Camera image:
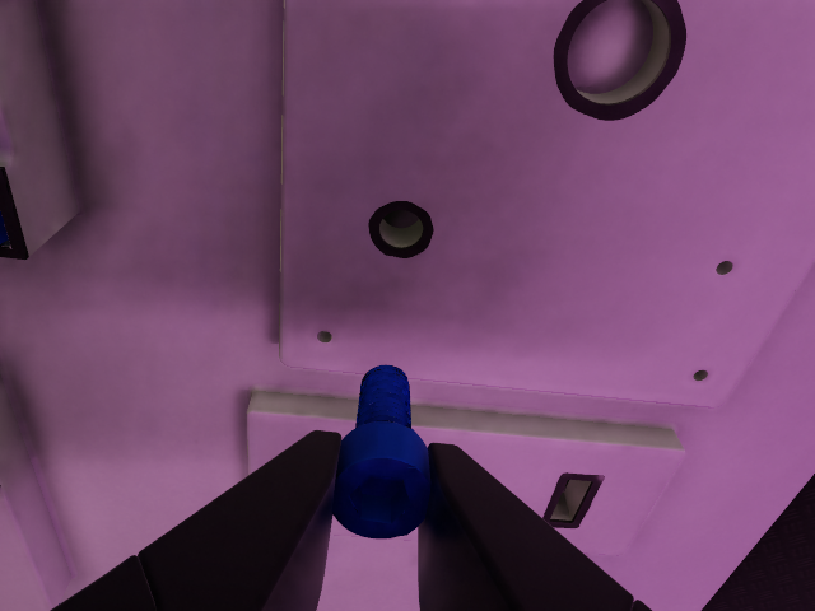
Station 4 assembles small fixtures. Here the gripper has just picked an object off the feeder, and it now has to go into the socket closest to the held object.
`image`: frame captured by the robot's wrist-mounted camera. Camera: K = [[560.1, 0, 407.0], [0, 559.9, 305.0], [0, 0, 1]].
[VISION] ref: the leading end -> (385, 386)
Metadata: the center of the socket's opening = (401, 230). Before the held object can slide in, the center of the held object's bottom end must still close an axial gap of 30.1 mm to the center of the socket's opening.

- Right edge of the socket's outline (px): (423, 230)
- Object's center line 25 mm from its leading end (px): (385, 484)
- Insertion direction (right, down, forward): [-0.01, -0.56, 0.83]
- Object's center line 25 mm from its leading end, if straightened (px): (381, 513)
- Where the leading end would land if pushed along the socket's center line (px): (388, 290)
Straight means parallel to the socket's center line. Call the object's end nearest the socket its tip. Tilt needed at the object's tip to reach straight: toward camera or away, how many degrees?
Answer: Toward, 12.2°
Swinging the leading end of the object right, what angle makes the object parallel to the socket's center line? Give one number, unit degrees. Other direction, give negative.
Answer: +1.3
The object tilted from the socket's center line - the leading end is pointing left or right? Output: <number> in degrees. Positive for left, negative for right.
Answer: +1.3
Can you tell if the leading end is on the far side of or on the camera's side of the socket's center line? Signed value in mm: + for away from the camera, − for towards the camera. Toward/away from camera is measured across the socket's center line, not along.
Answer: +14.4
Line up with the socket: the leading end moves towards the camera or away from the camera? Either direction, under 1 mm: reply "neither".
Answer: Towards
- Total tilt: 12.2°
